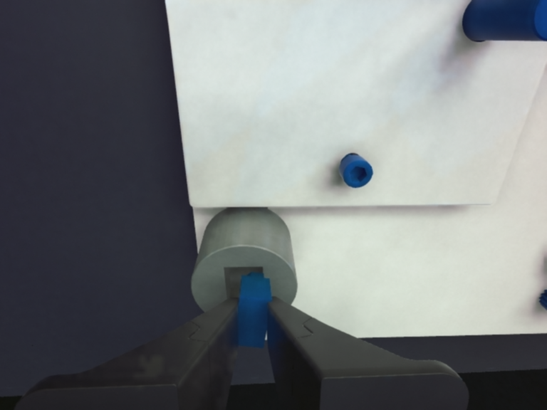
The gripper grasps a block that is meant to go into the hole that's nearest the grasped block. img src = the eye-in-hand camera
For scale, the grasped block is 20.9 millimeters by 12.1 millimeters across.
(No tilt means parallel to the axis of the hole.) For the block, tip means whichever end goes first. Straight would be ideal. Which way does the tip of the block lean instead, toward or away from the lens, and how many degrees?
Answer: Away from the lens, 15.0°
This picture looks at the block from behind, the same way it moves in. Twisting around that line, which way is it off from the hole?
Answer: Clockwise.
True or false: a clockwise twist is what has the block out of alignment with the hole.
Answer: True
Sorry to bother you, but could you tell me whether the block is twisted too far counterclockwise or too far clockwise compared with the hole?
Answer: Clockwise
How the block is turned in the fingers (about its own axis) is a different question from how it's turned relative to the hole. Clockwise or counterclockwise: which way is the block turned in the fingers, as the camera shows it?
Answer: clockwise
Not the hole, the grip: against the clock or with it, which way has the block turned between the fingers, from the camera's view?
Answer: with
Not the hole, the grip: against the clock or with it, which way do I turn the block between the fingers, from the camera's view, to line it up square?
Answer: against
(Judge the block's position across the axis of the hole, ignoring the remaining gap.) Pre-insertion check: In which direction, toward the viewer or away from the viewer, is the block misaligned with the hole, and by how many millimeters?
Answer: Toward the viewer, 2.7 mm
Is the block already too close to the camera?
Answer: Yes
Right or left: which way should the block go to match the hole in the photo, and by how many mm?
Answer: Left, 3.6 mm
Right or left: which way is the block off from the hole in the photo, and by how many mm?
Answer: Right, 3.6 mm
